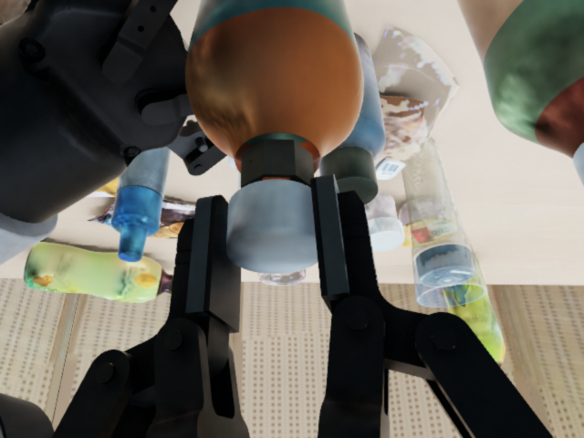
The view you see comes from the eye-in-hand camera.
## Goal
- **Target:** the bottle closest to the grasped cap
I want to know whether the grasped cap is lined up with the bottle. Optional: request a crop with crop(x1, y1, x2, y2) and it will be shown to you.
crop(170, 120, 330, 280)
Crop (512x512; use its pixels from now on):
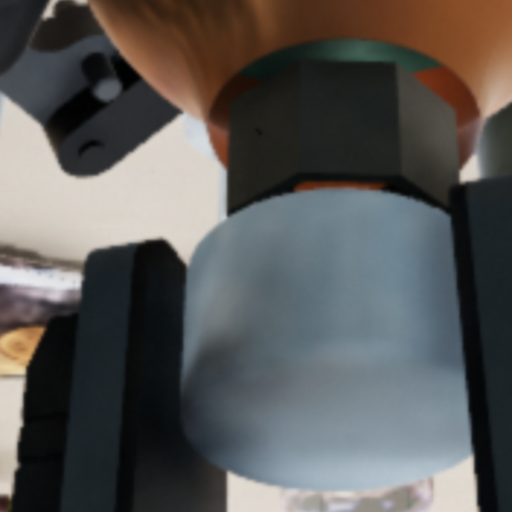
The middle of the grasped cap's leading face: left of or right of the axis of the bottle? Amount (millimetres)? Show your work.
Leading end at [337, 273], bottle at [342, 243]
Gap along the axis ≈ 1.9 mm
Pushed straight on, it lands at [337, 256]
Its miss has a component of 5.3 px left
Scale that way ≈ 10.15 px/mm
Offset = 5.3 / 10.15 = 0.5 mm
Answer: 0.5 mm left
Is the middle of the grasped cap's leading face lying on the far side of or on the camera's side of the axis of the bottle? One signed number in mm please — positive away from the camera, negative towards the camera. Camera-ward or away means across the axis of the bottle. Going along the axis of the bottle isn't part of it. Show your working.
Leading end at [337, 273], bottle at [342, 243]
Gap along the axis ≈ 1.9 mm
Pushed straight on, it lands at [337, 256]
Its miss has a component of 13.2 px away from the camera
Scale that way ≈ 5.68 px/mm
Offset = 13.2 / 5.68 = 2.3 mm
Answer: 2.3
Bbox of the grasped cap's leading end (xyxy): [186, 183, 487, 348]
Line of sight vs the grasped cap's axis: 57°
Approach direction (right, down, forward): [-0.04, -0.86, 0.51]
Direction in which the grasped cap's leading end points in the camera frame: [-0.04, -0.85, 0.52]
